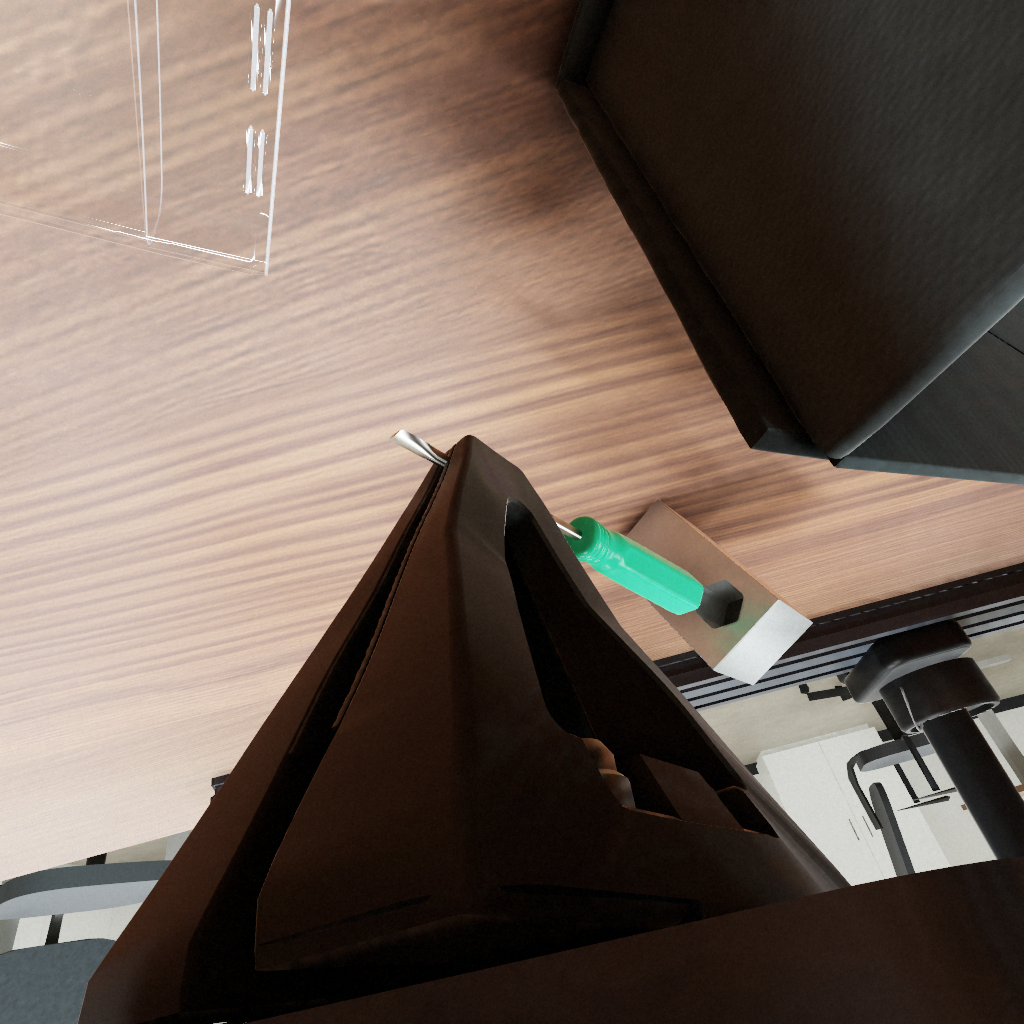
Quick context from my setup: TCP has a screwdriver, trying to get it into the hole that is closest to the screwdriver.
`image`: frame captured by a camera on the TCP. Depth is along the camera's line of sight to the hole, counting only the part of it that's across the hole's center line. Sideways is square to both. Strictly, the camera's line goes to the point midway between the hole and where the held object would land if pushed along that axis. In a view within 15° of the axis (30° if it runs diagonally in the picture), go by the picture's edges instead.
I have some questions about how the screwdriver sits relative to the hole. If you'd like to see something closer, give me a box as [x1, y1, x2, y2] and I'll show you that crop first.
[570, 510, 750, 690]
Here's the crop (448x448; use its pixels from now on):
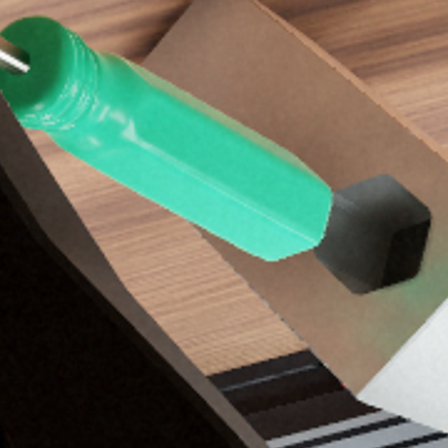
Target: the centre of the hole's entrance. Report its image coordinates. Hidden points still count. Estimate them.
x=371, y=233
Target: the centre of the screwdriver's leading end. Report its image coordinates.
x=292, y=214
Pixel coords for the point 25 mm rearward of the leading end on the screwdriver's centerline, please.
x=177, y=150
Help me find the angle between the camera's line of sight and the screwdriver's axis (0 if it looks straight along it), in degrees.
29
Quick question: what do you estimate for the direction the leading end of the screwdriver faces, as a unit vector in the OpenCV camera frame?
[0.65, 0.35, 0.68]
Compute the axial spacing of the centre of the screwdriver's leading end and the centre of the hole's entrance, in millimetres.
14
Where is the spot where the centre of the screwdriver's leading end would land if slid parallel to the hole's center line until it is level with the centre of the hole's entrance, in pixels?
x=348, y=244
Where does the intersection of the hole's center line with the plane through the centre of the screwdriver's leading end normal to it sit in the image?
x=316, y=202
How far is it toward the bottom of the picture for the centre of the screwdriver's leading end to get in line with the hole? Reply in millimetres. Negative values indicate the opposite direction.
-2
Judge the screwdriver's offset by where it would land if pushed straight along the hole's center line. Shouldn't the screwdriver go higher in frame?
Yes
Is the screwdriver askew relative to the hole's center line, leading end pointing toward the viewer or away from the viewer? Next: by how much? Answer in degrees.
0 degrees
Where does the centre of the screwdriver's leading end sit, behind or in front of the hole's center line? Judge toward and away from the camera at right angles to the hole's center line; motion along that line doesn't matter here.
Behind
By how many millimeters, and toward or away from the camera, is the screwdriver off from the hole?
2 mm away from the camera.
